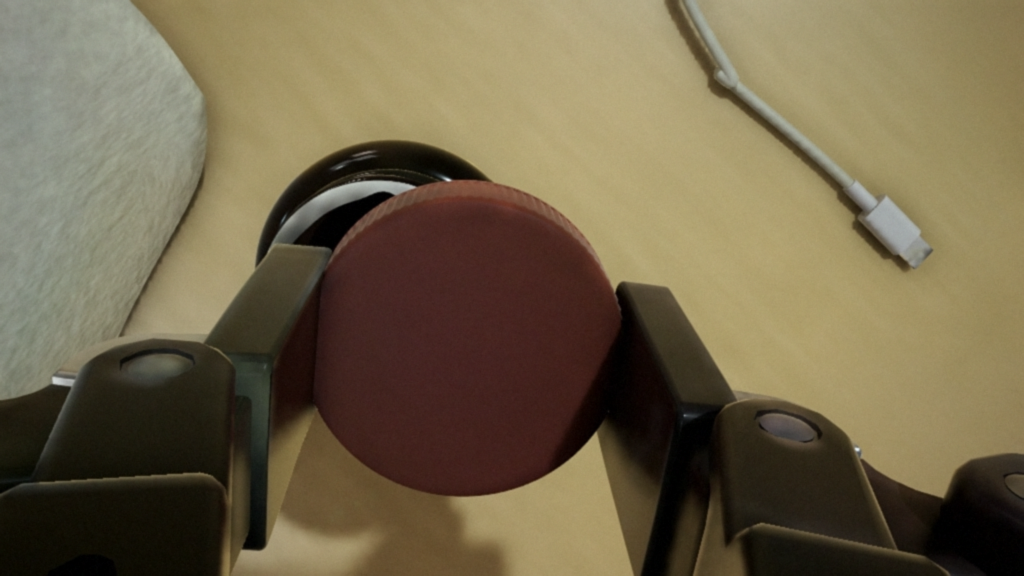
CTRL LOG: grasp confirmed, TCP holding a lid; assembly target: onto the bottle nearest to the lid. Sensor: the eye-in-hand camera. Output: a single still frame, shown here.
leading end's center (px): [465, 327]
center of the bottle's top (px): [380, 302]
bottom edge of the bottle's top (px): [383, 420]
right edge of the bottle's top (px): [502, 301]
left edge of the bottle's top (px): [255, 303]
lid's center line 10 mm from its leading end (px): [465, 355]
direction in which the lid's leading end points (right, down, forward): [-0.05, -0.31, 0.95]
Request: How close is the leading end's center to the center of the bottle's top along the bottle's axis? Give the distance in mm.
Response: Can't tell exactly when looking along the axis: roughly 0 to 10 mm. A look from the side would settle it.
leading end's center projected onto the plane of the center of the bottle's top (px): [466, 318]
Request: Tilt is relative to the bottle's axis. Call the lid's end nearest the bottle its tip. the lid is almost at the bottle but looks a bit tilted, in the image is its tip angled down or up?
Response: its tip is angled up.
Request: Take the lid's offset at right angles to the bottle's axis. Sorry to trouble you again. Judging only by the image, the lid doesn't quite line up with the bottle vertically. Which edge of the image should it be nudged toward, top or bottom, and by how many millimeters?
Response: Top, 2 mm
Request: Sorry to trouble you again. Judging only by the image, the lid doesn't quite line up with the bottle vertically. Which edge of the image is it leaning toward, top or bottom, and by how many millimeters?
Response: Bottom, 2 mm
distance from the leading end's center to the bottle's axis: 13 mm
